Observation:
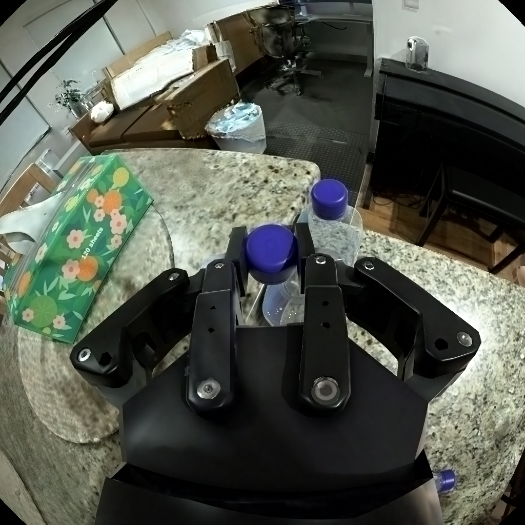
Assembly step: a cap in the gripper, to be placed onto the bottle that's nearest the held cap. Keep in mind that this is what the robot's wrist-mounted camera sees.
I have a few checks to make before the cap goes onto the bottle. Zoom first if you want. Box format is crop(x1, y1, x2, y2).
crop(210, 200, 360, 350)
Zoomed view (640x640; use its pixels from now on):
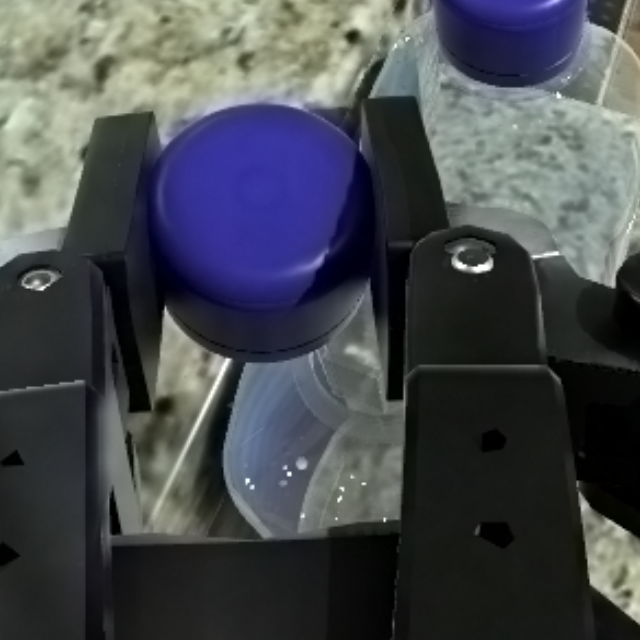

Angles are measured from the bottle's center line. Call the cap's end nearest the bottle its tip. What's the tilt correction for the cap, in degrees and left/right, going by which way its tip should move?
10° right

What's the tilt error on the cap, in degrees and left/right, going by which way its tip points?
10° left
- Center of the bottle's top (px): [379, 304]
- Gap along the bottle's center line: 1.77 cm

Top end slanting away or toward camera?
toward

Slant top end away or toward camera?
away

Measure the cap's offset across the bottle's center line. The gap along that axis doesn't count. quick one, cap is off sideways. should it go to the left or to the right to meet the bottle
to the right

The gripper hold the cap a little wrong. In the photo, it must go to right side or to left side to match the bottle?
Right side
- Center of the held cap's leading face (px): [262, 265]
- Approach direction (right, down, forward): [0.21, 0.44, 0.87]
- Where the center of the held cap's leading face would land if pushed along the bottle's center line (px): [283, 316]
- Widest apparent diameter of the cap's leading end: 212 px
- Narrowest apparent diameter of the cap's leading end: 188 px
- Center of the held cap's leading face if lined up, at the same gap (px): [368, 251]
